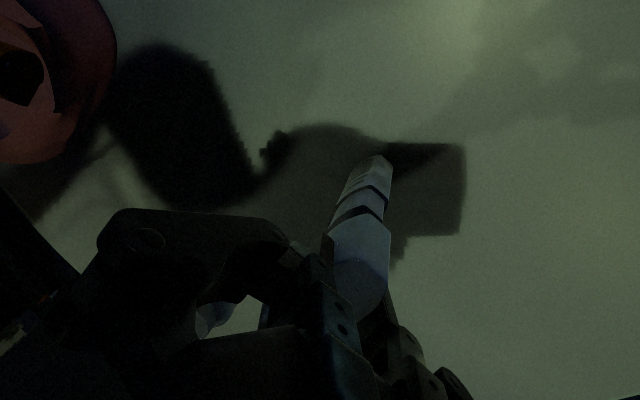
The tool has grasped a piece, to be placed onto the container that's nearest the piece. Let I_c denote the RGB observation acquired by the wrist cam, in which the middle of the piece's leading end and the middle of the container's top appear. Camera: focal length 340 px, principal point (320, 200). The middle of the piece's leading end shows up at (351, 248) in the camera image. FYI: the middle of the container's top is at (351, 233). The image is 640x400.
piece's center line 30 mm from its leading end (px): (341, 281)
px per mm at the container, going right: 1.6
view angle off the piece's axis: 31°
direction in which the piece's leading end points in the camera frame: [0.23, -0.37, 0.90]
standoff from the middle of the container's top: 25 mm
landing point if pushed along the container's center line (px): (357, 227)
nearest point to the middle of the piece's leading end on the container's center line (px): (344, 254)
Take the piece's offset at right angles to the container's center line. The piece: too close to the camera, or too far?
Too close
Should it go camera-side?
No.
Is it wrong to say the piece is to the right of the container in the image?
No
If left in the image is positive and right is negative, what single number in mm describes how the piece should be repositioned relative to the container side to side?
+2 mm
